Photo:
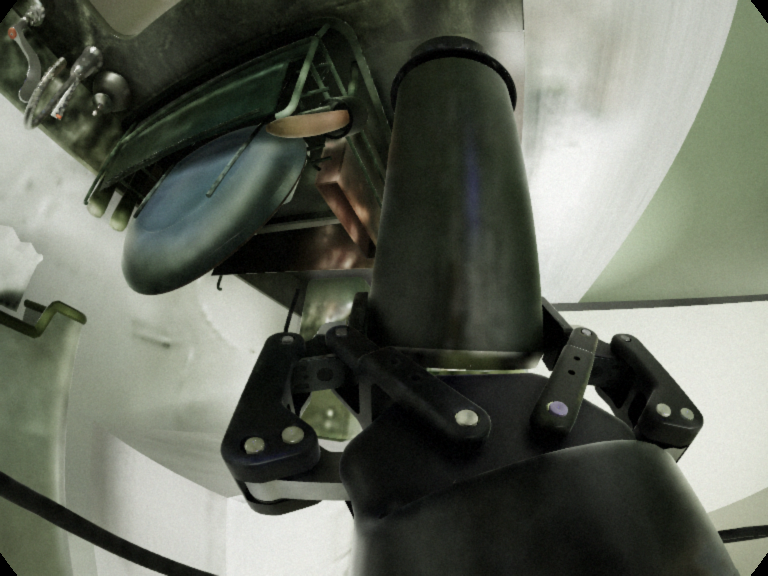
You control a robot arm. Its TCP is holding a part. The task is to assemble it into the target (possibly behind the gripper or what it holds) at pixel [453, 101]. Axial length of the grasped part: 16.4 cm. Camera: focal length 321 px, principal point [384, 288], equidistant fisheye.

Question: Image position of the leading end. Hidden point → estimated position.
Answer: [453, 98]
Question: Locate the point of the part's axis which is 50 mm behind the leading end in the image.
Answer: [456, 161]
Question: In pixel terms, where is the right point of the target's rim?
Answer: [513, 100]
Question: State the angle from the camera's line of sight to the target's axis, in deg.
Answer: 35°
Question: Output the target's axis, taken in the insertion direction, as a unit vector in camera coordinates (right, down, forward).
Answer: [0.08, -0.93, 0.36]
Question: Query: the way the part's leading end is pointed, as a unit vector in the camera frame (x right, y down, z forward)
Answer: [0.07, -0.98, 0.19]
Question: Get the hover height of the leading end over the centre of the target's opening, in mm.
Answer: 9.4 mm
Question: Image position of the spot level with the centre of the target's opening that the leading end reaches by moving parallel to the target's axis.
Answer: [452, 91]
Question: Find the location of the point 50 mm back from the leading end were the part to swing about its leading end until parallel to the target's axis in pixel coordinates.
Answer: [458, 150]
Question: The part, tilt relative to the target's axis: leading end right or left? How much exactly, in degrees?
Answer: right, 2°
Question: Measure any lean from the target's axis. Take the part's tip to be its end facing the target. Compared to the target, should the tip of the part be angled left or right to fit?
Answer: Left.
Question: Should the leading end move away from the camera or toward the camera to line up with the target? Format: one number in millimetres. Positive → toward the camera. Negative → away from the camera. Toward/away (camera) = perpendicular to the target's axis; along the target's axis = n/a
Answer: -9.0
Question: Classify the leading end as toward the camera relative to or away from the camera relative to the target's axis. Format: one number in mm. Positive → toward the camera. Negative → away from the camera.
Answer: 9.0
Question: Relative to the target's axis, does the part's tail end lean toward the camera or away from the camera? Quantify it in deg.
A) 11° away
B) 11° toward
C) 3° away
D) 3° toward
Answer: A
